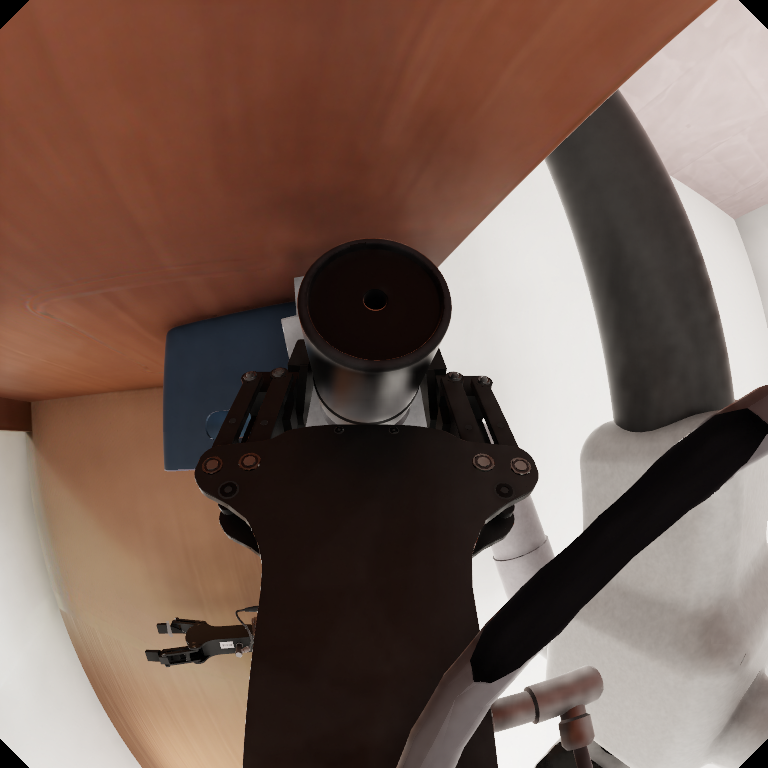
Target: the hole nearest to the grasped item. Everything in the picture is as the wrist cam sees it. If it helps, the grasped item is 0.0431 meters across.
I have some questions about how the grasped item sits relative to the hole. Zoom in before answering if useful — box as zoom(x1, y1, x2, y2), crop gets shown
zoom(180, 180, 560, 560)
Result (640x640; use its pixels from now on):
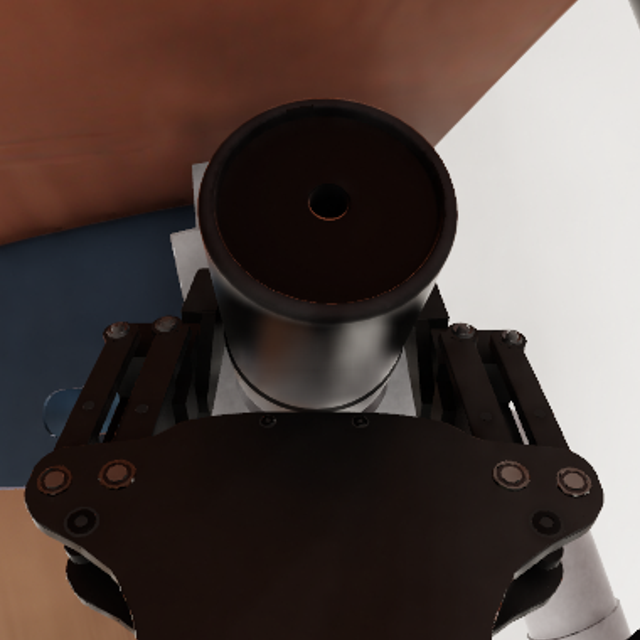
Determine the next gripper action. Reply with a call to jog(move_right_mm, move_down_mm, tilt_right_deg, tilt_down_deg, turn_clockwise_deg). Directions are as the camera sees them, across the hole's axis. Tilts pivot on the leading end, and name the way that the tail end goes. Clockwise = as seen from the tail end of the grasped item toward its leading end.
jog(-0.4, 6.7, -3, 25, 0)
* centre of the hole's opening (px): (311, 365)
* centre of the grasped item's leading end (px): (312, 346)
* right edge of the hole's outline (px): (391, 365)
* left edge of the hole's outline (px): (233, 365)
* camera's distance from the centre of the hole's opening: 17.0 cm
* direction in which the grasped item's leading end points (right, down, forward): [-0.08, 0.30, 0.95]
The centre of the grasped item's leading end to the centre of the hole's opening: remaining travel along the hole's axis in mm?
Unclear when looking along the axis: about 5 to 23 mm. A look from the side would help.
